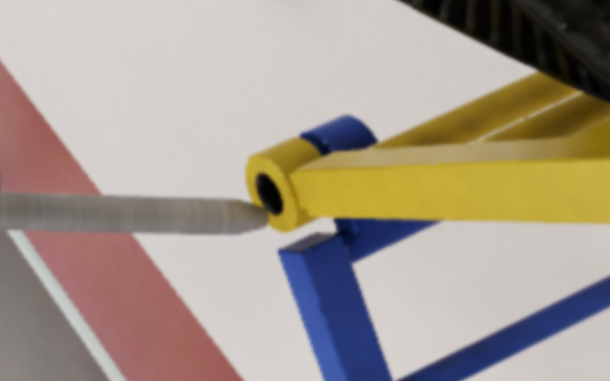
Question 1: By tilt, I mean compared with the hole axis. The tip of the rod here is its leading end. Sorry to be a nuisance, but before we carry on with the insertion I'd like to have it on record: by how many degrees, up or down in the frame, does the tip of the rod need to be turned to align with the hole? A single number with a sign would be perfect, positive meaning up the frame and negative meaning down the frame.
+24°
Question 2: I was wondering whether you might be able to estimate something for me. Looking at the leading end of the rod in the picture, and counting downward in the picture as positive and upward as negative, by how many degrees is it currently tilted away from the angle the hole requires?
+24°
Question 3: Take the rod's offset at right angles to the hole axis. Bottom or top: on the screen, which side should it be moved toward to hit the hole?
top
